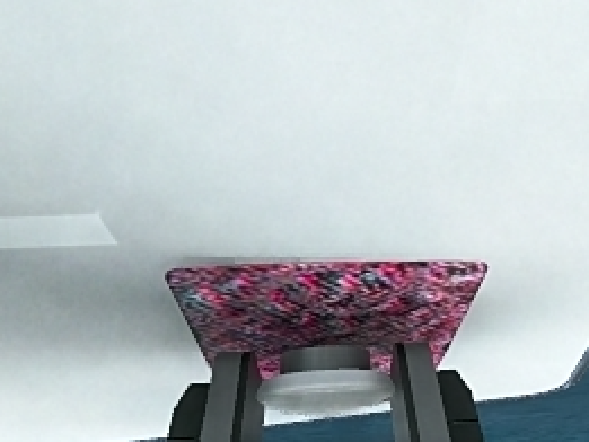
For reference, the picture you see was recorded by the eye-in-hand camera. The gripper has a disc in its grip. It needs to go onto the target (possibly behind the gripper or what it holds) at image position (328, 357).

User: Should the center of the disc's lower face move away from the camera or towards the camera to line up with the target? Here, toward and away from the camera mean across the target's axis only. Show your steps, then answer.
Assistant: Leading end at (325, 354), target at (328, 357)
Gap along the axis ≈ 4.2 mm
Pushed straight on, it lands at (324, 336)
Its miss has a component of 20.9 px towards the camera
Scale that way ≈ 1.71 px/mm
Offset = 20.9 / 1.71 = 12.2 mm
Answer: Away

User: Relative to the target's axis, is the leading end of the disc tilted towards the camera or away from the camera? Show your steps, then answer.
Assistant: If it were straight, the disc would be seen about 68° from end-on
It's seen about 80° from end-on
Its rear end leans 80 - 68 = 12° away from the camera, so its leading end points towards the camera
Answer: Towards
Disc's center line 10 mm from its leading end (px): (326, 403)
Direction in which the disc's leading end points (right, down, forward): [-0.06, -0.93, 0.36]
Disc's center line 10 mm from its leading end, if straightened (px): (326, 401)
